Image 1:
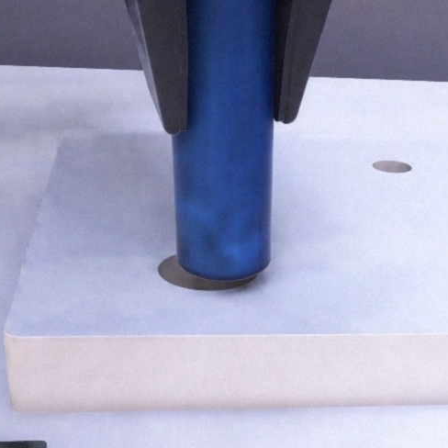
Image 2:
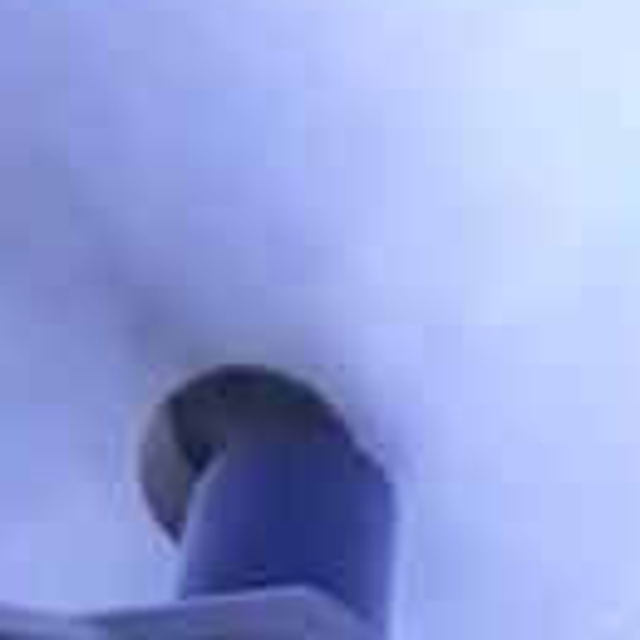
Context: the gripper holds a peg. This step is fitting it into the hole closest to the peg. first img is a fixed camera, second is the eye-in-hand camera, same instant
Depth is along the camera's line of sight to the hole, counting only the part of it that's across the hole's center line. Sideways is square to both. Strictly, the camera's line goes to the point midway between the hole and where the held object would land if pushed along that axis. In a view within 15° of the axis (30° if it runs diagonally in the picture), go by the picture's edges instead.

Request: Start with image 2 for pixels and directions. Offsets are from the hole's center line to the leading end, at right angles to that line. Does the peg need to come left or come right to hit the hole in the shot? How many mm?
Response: Left, 5 mm

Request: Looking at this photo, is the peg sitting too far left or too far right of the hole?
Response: It's sitting too far right.

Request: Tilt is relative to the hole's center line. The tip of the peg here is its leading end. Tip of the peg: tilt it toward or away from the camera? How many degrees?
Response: Away, 6°

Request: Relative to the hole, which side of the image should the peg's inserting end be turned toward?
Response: Right
